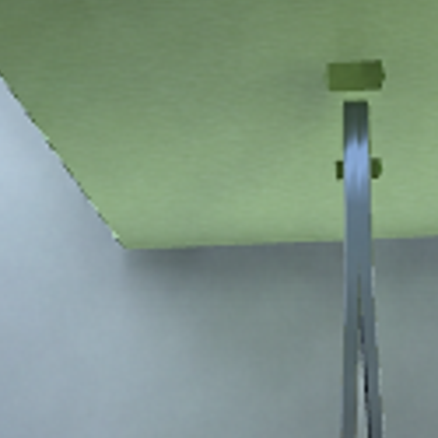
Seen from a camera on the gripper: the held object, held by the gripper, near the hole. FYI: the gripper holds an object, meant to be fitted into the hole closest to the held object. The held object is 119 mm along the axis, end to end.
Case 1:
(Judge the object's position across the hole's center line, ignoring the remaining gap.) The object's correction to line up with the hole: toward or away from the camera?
Away

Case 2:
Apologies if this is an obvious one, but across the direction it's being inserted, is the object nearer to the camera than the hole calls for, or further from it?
nearer

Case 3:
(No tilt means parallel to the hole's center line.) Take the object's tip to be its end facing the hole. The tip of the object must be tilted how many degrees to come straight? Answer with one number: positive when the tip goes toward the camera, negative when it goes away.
+8°

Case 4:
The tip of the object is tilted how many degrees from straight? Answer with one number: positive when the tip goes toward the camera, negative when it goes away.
-8°

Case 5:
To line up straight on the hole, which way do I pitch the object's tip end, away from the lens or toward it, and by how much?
Toward the lens, 8°
